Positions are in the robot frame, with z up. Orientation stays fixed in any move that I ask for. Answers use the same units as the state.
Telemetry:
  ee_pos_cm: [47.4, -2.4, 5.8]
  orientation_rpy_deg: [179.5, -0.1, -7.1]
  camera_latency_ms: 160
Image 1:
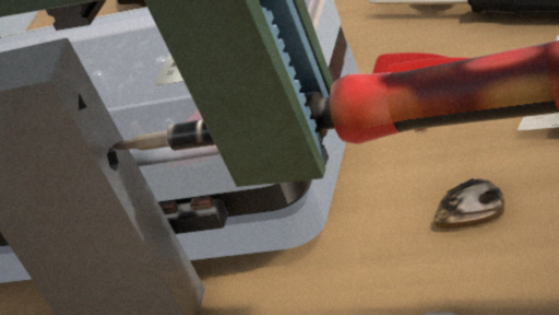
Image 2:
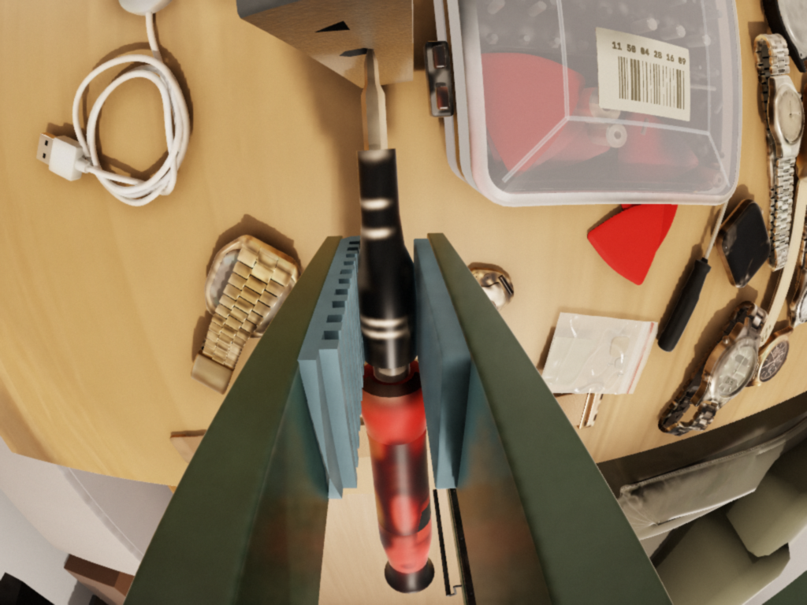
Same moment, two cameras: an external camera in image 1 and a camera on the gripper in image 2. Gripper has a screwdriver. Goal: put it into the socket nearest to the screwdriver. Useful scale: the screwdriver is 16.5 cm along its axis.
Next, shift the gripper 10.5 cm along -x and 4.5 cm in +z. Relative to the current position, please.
[-10.5, 0.0, 4.5]
